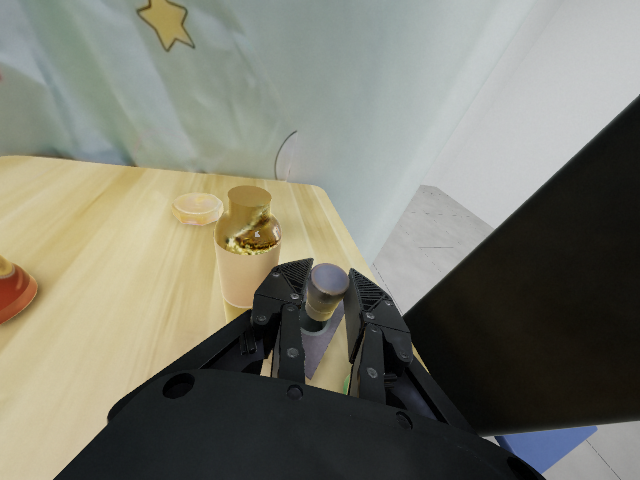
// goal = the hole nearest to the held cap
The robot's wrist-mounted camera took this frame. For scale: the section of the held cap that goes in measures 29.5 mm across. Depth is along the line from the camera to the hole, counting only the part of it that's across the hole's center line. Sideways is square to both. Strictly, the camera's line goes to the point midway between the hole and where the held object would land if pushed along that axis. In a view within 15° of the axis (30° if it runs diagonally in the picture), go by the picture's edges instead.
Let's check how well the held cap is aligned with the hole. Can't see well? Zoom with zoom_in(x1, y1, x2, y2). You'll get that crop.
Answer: zoom_in(260, 270, 360, 370)
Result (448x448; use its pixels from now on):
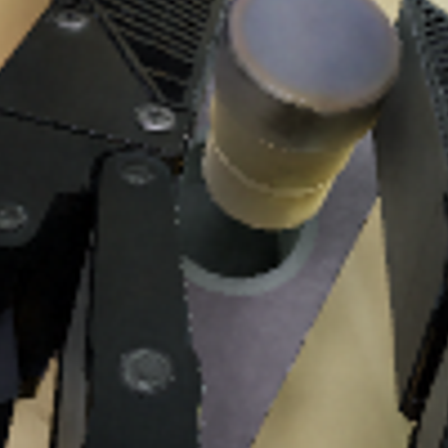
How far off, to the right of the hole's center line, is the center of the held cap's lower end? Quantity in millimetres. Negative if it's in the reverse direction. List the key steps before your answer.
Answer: Lower end at (265, 170), hole at (233, 204)
Gap along the axis ≈ 16.7 mm
Pushed straight in, it lands at (247, 208)
Its miss has a component of 15.1 px right
Scale that way ≈ 4.53 px/mm
Offset = 15.1 / 4.53 = 3.3 mm
So: +3.3
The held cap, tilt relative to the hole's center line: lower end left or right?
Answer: right
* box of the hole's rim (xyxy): [160, 138, 303, 278]
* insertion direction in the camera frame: [-0.24, 0.73, 0.63]
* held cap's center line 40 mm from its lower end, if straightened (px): (318, 58)
